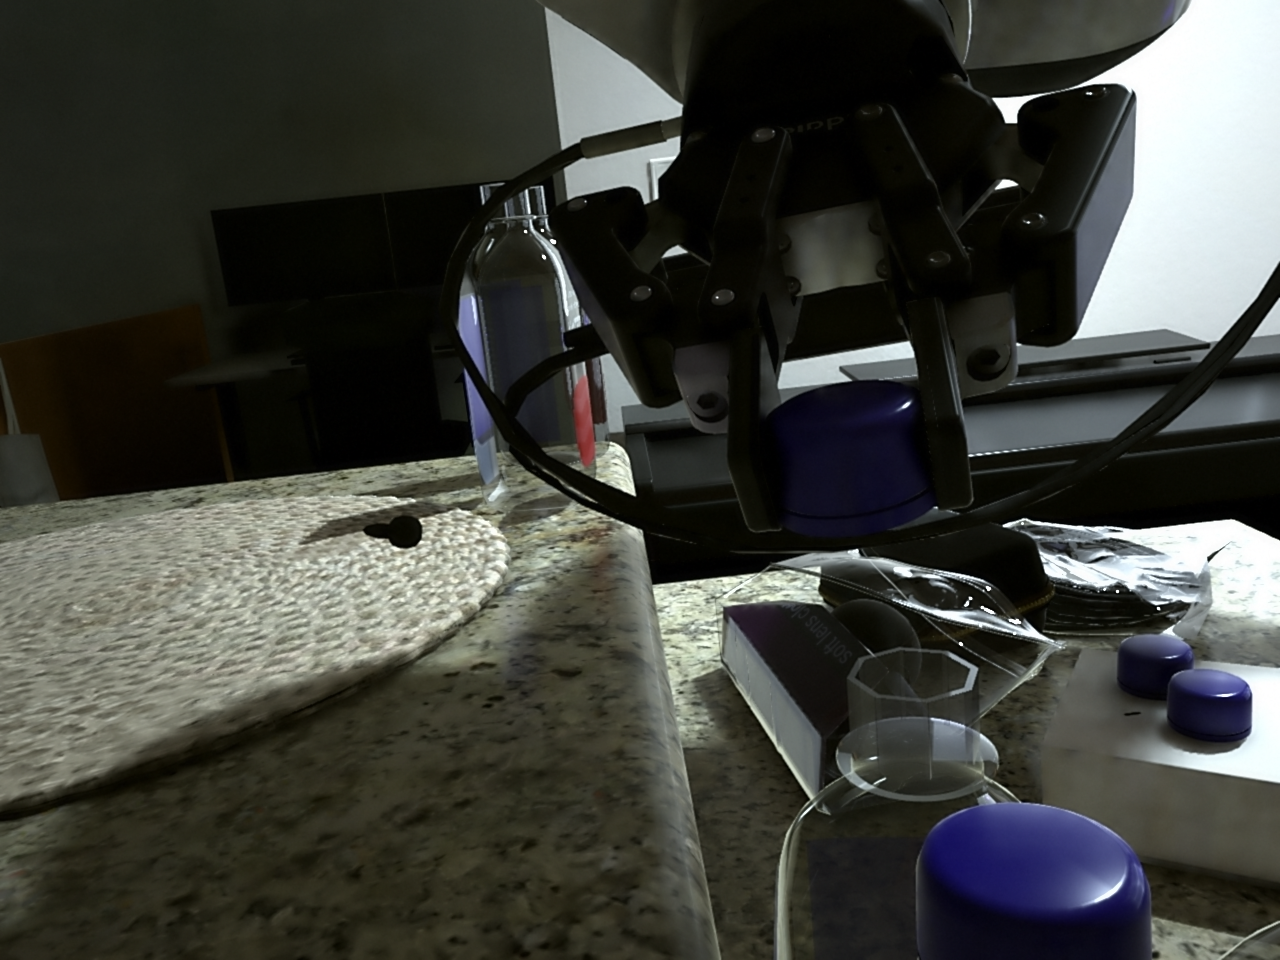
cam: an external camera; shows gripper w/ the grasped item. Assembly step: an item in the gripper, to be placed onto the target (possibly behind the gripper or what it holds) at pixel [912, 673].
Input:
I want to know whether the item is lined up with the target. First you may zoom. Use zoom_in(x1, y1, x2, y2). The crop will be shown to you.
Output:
zoom_in(660, 360, 1160, 860)
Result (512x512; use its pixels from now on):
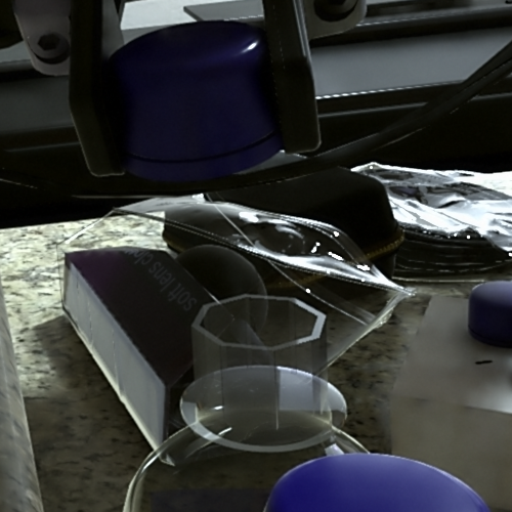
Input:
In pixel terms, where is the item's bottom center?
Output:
(203, 144)
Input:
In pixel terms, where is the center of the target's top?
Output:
(258, 320)
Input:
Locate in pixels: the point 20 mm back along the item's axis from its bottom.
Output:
(184, 42)
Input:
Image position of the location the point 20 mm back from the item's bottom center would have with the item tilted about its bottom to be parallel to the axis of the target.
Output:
(197, 37)
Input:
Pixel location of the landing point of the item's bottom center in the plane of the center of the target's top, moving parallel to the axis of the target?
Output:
(212, 329)
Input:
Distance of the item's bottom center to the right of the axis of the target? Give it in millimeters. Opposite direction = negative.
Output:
-8.6
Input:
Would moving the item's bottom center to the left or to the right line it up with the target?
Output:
Right
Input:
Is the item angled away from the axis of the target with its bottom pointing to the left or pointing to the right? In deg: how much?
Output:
Right, 6°
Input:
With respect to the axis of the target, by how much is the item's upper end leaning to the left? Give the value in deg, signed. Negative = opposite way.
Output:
6
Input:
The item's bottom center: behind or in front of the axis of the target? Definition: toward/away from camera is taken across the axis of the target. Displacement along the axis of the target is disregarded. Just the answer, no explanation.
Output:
In front
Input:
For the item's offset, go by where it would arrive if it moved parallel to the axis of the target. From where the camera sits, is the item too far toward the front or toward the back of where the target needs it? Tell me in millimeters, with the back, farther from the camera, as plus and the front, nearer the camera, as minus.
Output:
-3.8 mm
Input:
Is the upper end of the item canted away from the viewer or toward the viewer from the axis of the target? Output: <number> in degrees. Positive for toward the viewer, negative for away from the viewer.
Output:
7
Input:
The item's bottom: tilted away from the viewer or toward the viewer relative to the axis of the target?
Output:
Away
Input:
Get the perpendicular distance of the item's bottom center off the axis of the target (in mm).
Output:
9.4 mm
